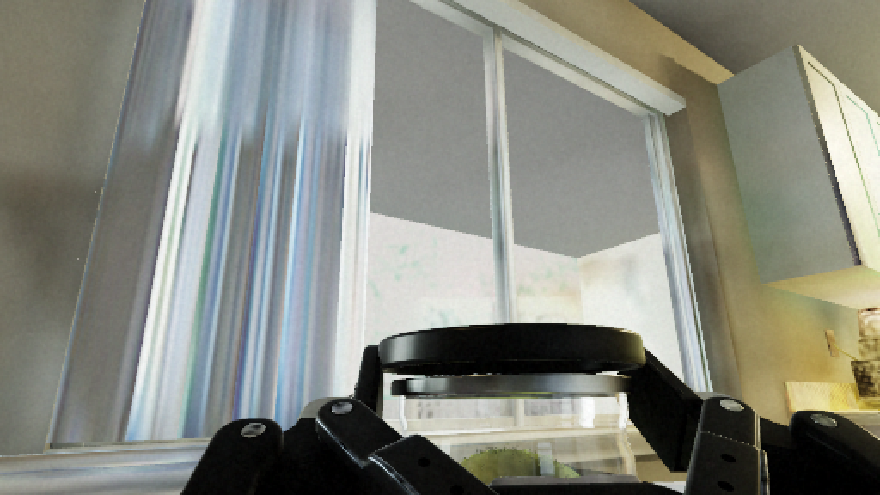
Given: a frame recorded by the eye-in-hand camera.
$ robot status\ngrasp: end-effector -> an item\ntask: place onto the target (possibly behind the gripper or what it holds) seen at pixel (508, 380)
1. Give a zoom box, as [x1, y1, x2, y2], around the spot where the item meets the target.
[300, 25, 770, 495]
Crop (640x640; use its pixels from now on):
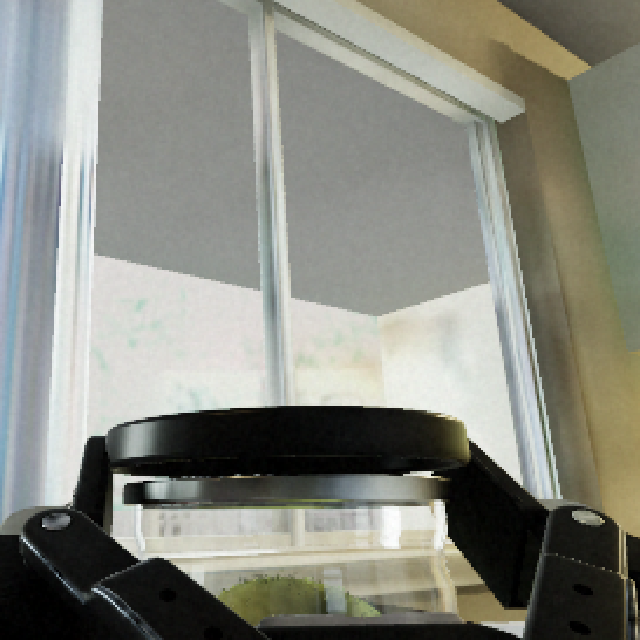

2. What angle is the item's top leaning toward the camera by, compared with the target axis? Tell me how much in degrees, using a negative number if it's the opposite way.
0

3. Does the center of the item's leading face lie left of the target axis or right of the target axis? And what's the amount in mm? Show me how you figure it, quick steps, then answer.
Bottom at (281,470), target at (282,483)
Gap along the axis ≈ 2.6 mm
Pushed straight on, it lands at (282,482)
Its miss has a component of 0.3 px left
Scale that way ≈ 4.3 px/mm
Offset = 0.3 / 4.3 = 0.1 mm
Answer: left, 0.1 mm

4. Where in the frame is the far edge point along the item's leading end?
(282,478)

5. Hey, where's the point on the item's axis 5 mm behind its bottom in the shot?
(280,448)

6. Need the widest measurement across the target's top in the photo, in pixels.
330 px

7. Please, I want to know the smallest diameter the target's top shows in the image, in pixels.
15 px

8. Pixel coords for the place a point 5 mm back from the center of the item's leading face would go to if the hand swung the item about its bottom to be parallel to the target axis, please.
(280,448)

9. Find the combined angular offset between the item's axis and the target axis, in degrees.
0°
